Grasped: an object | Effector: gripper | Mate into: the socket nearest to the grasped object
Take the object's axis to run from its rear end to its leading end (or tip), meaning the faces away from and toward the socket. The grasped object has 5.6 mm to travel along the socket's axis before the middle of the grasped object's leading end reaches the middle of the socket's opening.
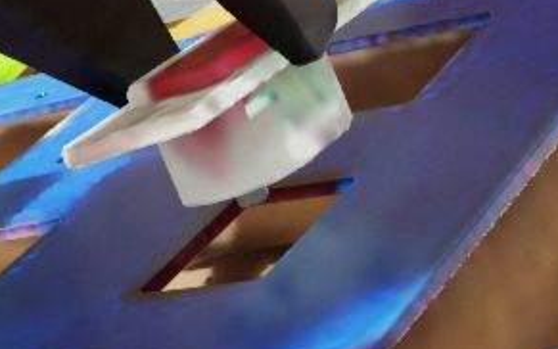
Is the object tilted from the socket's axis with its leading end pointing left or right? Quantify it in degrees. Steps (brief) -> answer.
Leading end at (278, 183)
20 mm back along its center line: (221, 52)
If it were straight, that would be at (232, 51)
The difference has a component of 10.2 px left
At about 7.32 px/mm, that's 10.2 / 7.32 = 1.4 mm
Its rear end leans asin(1.4 / 20) = 4° that way, so its leading end points right
Answer: 4° right
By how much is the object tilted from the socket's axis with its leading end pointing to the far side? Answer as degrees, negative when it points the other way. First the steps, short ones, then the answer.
If it were straight, the object would be seen about 73° from end-on
It's seen about 79° from end-on
Its rear end leans 79 - 73 = 6° to the far side, so its leading end points to the near side
Answer: -6
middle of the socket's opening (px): (250, 234)
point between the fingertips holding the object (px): (230, 81)
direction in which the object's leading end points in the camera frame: [0.41, 0.89, 0.19]
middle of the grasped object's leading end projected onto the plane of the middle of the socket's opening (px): (291, 219)
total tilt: 7°
